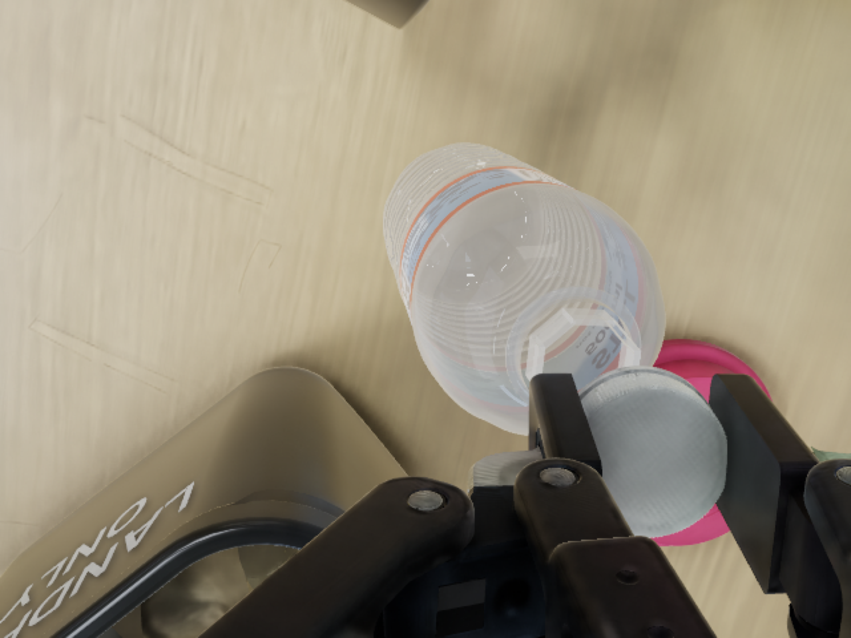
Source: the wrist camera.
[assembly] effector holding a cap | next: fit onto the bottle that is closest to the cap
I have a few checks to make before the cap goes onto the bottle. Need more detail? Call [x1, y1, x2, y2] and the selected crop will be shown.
[380, 230, 720, 570]
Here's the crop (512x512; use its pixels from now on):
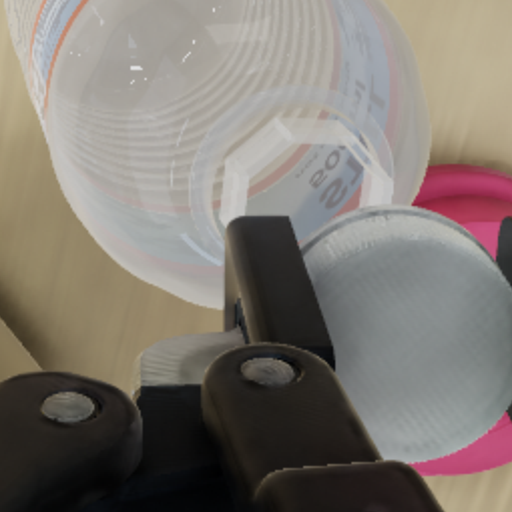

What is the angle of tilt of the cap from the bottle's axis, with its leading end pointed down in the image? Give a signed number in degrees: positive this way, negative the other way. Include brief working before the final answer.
Leading end at (386, 318)
10 mm back along its center line: (403, 346)
If it were straight, that would be at (415, 352)
The difference has a component of 6.6 px up in the image
At about 8.0 px/mm, that's 6.6 / 8.0 = 0.8 mm
Its tail end leans asin(0.8 / 10) = 5° that way, so its leading end points down in the image
So: +5

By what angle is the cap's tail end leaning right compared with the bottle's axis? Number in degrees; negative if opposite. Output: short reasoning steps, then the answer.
Leading end at (386, 318)
10 mm back along its center line: (403, 346)
If it were straight, that would be at (415, 352)
The difference has a component of 11.7 px left
At about 8.44 px/mm, that's 11.7 / 8.44 = 1.4 mm
Its tail end leans asin(1.4 / 10) = 8° that way, so its leading end points right
So: -8

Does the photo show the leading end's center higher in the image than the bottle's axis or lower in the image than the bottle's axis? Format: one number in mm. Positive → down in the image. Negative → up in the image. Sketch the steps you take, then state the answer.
Leading end at (386, 318), bottle at (313, 210)
Gap along the axis ≈ 26.2 mm
Pushed straight on, it lands at (325, 244)
Its miss has a component of 34.6 px down in the image
Scale that way ≈ 6.76 px/mm
Offset = 34.6 / 6.76 = 5.1 mm
So: +5.1

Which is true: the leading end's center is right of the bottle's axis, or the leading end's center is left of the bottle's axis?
Right
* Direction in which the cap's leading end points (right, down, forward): [0.03, -0.19, 0.98]
